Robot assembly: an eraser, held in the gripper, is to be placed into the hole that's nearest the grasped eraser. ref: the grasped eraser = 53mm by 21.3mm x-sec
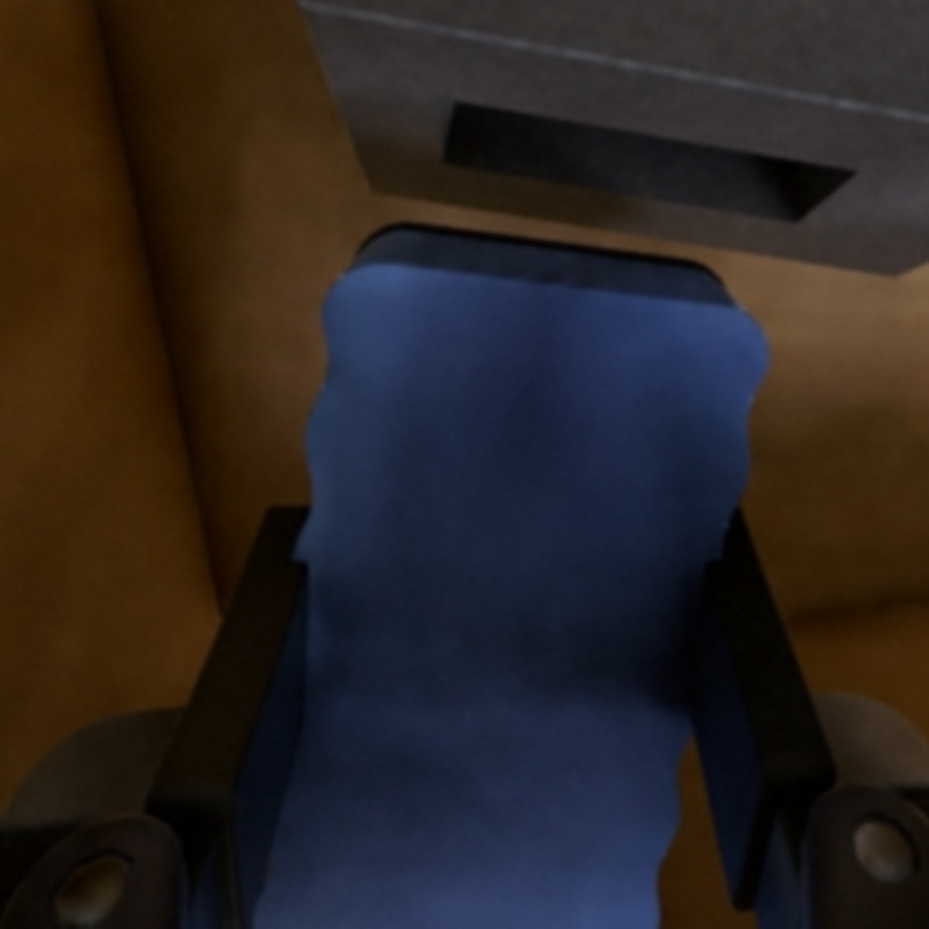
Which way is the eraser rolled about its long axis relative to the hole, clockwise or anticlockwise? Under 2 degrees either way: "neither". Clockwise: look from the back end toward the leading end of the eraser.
neither
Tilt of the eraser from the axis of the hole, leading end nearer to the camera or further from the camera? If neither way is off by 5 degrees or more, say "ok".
nearer
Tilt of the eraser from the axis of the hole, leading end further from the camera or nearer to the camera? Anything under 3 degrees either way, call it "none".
nearer
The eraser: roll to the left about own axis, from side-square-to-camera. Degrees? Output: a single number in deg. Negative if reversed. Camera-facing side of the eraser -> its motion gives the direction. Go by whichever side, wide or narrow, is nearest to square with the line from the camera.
-5
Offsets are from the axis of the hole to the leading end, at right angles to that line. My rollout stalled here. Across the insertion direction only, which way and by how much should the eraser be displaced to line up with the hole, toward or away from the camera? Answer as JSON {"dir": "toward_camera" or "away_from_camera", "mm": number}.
{"dir": "away_from_camera", "mm": 3.4}
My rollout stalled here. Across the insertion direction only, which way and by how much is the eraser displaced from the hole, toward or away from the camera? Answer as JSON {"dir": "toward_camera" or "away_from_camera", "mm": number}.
{"dir": "toward_camera", "mm": 3.4}
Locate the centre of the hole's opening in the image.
[638, 167]
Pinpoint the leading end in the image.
[557, 257]
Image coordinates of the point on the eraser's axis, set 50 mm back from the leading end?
[502, 617]
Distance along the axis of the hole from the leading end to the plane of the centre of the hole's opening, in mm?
14.8 mm
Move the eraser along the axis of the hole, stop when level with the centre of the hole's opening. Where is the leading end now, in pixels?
[573, 149]
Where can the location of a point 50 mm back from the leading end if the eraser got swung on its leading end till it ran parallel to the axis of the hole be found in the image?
[491, 717]
